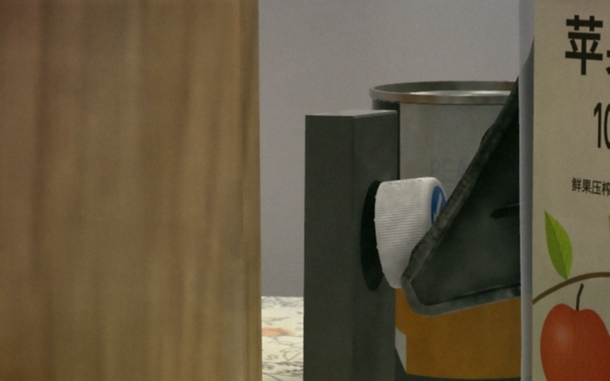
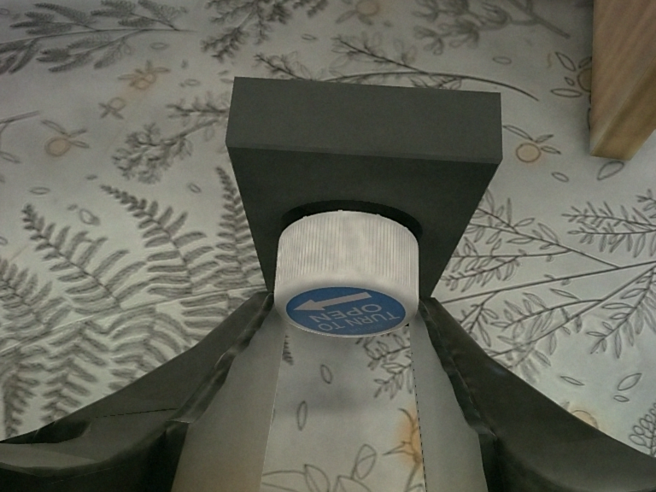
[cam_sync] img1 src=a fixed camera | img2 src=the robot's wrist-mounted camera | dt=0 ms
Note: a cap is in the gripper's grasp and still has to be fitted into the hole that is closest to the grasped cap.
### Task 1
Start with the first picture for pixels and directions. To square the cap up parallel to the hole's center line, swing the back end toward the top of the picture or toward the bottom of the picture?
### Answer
down
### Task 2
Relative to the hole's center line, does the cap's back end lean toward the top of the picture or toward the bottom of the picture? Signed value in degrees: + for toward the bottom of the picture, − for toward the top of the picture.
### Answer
-8.2
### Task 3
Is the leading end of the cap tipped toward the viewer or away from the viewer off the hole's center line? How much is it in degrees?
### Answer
toward, 0.2°
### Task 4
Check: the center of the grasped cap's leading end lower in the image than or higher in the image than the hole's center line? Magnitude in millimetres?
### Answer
higher, 0.3 mm
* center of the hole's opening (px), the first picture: (375, 235)
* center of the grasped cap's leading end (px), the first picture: (388, 235)
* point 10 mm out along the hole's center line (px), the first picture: (409, 236)
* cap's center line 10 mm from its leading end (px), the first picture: (422, 231)
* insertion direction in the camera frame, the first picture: [-0.96, -0.03, 0.29]
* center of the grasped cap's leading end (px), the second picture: (348, 247)
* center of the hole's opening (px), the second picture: (350, 230)
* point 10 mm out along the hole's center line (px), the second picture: (347, 273)
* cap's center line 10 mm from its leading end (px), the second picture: (346, 288)
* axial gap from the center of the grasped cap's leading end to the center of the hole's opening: 4.0 mm
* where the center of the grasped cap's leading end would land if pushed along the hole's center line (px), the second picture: (349, 230)
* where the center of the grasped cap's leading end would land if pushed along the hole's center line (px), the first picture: (374, 234)
